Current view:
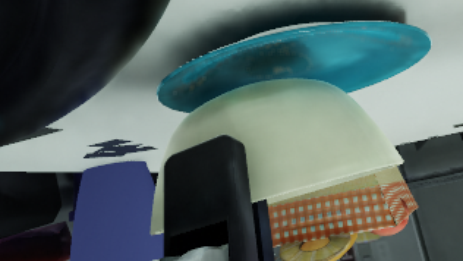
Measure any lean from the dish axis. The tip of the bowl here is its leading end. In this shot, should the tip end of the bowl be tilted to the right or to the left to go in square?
It should be tilted to the right.
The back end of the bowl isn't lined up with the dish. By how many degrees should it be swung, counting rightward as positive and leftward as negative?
-5°
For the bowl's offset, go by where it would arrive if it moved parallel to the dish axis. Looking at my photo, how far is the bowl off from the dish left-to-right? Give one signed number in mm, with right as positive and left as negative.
-16.3 mm
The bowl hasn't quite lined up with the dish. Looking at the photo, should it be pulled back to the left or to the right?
It should be pulled back to the right.
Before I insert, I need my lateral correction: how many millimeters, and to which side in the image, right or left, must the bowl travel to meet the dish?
16.3 mm, right
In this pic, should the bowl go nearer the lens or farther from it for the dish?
Farther
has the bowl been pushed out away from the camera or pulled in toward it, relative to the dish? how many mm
pulled in toward the camera, 6.6 mm
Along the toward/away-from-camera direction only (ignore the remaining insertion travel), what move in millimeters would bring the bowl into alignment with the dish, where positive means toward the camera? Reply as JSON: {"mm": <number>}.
{"mm": -6.6}
